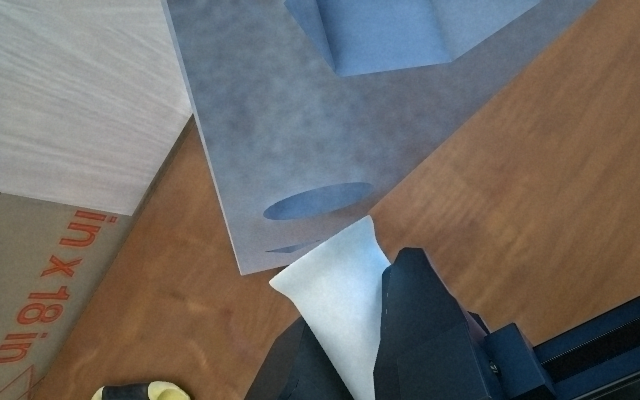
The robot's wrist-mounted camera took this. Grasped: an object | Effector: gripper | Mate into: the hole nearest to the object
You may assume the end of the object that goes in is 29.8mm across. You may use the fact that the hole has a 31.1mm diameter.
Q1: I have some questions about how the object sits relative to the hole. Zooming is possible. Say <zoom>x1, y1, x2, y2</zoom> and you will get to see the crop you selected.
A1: <zoom>160, 60, 500, 400</zoom>
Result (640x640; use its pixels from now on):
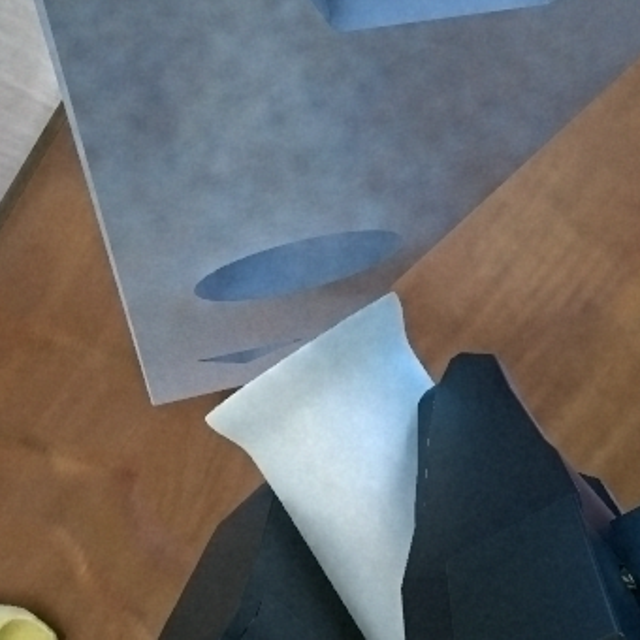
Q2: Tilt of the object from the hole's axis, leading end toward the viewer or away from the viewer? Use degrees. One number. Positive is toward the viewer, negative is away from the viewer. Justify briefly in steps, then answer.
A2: If it were straight, the object would be seen about 83° from end-on
It's seen about 87° from end-on
Its rear end leans 87 - 83 = 4° away from the viewer, so its leading end points toward the viewer
=> 4
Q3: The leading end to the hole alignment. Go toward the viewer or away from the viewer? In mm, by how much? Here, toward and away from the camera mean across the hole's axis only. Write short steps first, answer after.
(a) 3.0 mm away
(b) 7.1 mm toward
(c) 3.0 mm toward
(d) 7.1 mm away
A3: Leading end at (300, 354), hole at (300, 268)
Gap along the axis ≈ 13.0 mm
Pushed straight in, it lands at (277, 262)
Its miss has a component of 11.7 px toward the viewer
Scale that way ≈ 1.64 px/mm
Offset = 11.7 / 1.64 = 7.1 mm
=> d
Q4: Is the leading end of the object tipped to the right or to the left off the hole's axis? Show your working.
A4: Leading end at (300, 354)
20 mm back along its center line: (386, 485)
If it were straight, that would be at (338, 508)
The difference has a component of 52.3 px to the right
At about 7.84 px/mm, that's 52.3 / 7.84 = 6.7 mm
Its rear end leans asin(6.7 / 20) = 20° that way, so its leading end points to the left
=> Left
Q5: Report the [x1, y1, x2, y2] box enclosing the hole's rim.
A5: [194, 230, 404, 301]
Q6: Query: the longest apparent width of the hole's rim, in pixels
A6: 216 px
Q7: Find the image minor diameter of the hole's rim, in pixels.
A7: 49 px
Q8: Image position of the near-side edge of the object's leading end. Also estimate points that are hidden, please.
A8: (300, 347)
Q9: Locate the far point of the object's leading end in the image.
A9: (300, 360)
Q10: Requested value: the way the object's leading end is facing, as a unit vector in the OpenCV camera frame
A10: [-0.55, -0.82, 0.14]
